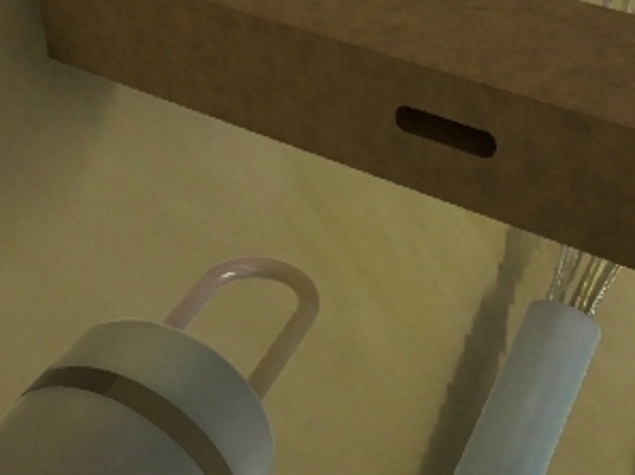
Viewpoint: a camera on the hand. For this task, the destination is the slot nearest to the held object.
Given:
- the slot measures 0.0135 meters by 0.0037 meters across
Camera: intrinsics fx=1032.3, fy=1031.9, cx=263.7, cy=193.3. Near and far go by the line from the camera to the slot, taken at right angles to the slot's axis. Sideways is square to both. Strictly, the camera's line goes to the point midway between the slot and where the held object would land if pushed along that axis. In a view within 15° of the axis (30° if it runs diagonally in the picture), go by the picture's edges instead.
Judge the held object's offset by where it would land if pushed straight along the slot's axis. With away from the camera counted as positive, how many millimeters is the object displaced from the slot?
-4.3 mm
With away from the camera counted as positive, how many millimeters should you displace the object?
4.3 mm
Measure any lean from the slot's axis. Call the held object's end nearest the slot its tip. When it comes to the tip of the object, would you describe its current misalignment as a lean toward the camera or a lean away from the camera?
Away
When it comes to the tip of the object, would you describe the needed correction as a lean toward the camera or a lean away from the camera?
Toward
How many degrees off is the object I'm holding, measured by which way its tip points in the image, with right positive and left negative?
-5°
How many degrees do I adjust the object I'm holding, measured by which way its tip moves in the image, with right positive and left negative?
5°
